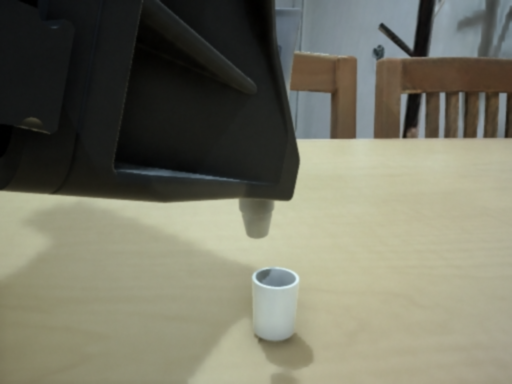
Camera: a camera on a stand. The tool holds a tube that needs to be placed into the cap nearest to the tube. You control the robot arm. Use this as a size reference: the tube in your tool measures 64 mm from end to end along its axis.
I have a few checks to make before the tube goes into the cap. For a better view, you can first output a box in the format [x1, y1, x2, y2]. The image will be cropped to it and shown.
[160, 170, 330, 340]
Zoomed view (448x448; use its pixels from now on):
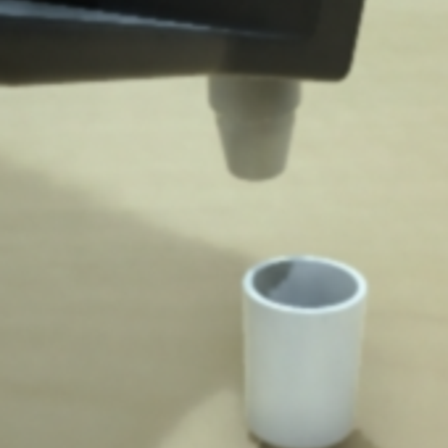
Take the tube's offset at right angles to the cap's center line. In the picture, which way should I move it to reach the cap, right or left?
right
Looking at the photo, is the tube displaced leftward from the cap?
Yes
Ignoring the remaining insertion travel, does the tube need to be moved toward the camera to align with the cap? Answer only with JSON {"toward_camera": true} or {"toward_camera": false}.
{"toward_camera": false}
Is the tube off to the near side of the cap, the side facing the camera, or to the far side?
near
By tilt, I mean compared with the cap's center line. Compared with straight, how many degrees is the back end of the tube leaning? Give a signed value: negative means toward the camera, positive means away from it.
-8°
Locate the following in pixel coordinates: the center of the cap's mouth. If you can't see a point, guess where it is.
(305, 283)
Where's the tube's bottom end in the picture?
(256, 170)
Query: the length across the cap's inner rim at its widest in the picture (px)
106 px
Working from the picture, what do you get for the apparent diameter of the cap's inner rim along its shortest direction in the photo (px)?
48 px
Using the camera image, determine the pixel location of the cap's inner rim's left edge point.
(252, 280)
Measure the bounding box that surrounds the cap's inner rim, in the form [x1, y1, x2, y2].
[252, 260, 358, 308]
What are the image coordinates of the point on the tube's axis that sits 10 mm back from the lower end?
(255, 92)
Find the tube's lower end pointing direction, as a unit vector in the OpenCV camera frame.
[0.02, 0.91, 0.41]
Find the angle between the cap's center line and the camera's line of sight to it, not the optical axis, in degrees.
63°
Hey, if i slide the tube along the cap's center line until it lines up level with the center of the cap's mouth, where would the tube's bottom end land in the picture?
(252, 291)
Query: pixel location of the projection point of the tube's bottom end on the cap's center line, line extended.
(311, 163)
